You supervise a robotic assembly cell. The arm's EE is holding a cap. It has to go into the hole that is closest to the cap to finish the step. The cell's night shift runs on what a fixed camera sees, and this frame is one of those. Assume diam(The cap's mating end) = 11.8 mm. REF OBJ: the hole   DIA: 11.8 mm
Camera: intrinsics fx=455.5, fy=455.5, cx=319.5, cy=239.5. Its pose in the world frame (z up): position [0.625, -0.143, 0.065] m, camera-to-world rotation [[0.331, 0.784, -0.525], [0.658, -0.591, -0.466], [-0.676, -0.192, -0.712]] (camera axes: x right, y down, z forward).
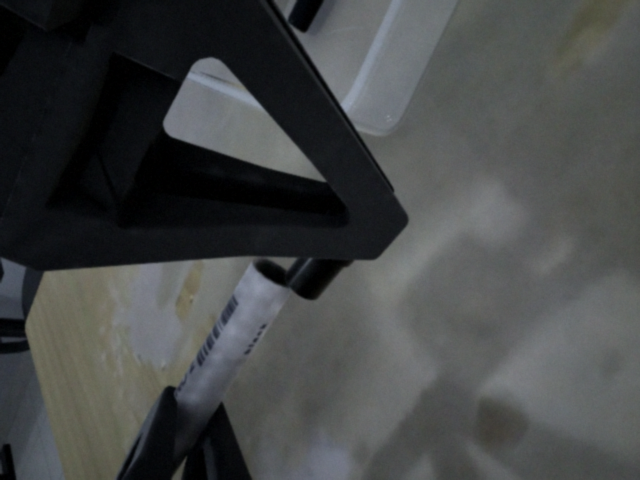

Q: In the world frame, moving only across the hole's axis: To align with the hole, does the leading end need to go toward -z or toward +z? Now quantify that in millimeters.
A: +z, 5.2 mm
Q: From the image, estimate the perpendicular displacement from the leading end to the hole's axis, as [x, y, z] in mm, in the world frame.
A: [-6.5, -2.2, 5.2]
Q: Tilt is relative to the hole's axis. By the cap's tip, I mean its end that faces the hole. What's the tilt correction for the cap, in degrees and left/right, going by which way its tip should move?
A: 5° right
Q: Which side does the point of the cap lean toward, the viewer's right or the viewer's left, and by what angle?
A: The viewer's left, 5°
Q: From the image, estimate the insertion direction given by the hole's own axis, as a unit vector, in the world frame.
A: [0.32, -0.95, 0.00]
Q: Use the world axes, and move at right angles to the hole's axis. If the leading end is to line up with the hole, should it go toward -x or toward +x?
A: -x
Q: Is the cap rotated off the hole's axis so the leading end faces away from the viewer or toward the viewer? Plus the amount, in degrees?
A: Away, 7°
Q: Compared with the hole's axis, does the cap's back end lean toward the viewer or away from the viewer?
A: Toward
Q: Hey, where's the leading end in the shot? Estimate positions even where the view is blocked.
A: (301, 285)
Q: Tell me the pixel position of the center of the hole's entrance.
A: (274, 272)
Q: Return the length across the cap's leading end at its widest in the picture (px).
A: 42 px
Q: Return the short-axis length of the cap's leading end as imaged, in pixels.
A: 20 px
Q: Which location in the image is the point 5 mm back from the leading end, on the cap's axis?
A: (311, 273)
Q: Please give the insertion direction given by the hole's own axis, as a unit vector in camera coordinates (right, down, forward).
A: [-0.52, 0.81, 0.28]
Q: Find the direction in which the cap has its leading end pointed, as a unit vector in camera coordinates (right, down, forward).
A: [-0.56, 0.73, 0.39]
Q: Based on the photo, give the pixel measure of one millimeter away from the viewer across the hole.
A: 1.4
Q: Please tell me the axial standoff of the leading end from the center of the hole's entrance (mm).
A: 1.2 mm
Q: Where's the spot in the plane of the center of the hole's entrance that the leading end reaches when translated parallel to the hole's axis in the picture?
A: (299, 289)
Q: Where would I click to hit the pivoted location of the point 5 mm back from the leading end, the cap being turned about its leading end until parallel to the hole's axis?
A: (310, 271)
